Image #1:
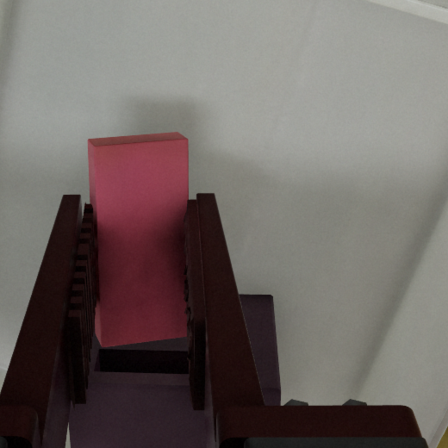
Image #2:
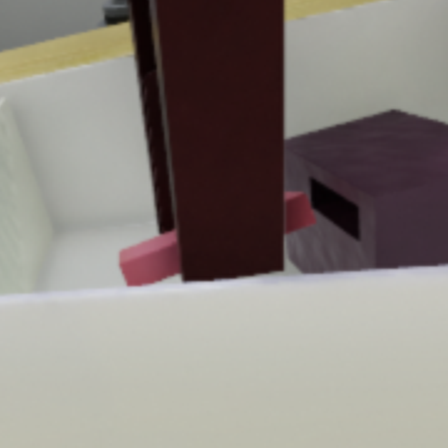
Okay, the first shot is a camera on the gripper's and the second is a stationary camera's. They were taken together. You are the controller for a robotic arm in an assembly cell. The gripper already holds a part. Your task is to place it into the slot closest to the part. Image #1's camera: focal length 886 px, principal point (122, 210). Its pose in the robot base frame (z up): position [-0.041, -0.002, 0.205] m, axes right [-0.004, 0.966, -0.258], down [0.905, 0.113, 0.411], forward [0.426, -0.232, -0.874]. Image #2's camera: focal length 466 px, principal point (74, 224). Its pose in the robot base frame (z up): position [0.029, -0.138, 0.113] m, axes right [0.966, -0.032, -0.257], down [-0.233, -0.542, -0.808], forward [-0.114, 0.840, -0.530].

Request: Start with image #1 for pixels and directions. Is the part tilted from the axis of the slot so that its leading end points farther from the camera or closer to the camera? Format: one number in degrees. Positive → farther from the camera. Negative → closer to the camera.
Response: -7.1

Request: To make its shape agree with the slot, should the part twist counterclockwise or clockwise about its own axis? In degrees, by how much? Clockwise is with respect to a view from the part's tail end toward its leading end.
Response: 19.7 deg clockwise

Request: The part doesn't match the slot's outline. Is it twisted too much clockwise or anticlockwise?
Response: anticlockwise

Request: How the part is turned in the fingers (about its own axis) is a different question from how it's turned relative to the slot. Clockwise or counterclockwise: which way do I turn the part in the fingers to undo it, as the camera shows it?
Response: clockwise

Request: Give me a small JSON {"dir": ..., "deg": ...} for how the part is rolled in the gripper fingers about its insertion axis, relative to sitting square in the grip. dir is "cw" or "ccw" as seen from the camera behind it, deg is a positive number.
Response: {"dir": "ccw", "deg": 15.6}

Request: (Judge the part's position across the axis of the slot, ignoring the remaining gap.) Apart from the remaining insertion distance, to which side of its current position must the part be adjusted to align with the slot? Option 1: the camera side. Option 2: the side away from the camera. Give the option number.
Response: 2

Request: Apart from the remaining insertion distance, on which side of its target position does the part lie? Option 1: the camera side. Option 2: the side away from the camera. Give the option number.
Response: 1
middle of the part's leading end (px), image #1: (142, 335)
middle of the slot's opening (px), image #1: (143, 361)
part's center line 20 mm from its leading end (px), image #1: (140, 251)
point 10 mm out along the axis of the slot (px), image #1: (141, 324)
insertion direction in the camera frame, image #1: [0.04, 0.91, 0.41]
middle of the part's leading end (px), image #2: (295, 205)
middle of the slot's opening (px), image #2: (332, 206)
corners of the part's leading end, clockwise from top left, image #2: (276, 190), (306, 192), (317, 222), (286, 215)
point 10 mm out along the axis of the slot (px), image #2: (292, 217)
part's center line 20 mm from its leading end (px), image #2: (217, 234)
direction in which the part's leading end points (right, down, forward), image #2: [0.92, -0.37, -0.12]
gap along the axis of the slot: 0.0089 m
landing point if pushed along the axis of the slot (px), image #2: (331, 195)
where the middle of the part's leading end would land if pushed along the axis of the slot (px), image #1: (143, 368)

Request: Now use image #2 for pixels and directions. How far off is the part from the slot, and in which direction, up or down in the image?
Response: 2.8 mm up
